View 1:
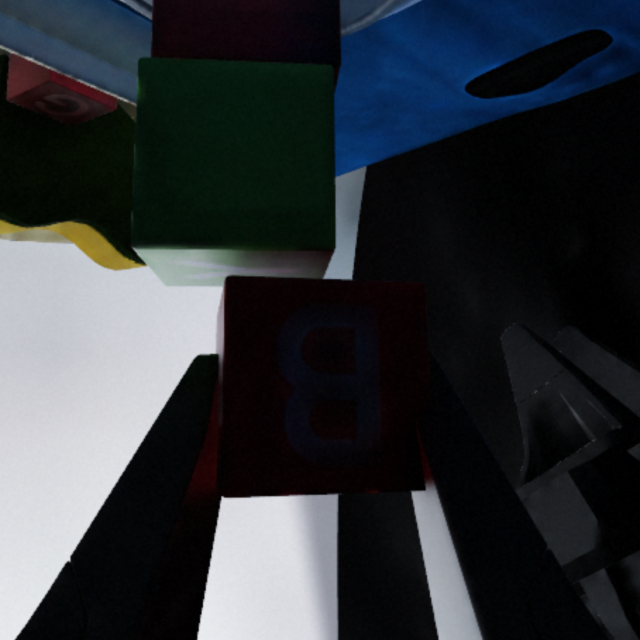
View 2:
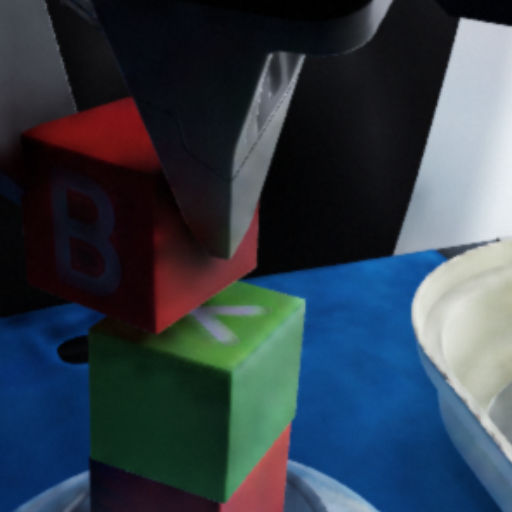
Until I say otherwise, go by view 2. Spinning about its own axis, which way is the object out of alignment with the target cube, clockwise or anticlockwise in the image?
It's out clockwise.
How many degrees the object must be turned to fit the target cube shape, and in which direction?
7° counterclockwise
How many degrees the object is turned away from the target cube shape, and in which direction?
7° clockwise
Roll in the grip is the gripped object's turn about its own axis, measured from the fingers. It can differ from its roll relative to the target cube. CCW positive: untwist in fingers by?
+12°
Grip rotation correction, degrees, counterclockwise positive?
+12°
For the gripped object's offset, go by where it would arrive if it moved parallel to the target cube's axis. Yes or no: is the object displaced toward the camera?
No
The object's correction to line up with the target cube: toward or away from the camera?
Toward
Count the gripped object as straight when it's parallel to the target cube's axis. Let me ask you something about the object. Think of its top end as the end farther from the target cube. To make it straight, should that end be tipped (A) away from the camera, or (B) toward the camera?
A
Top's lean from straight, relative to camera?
2° toward the camera.
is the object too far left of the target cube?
yes
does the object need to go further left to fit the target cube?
no
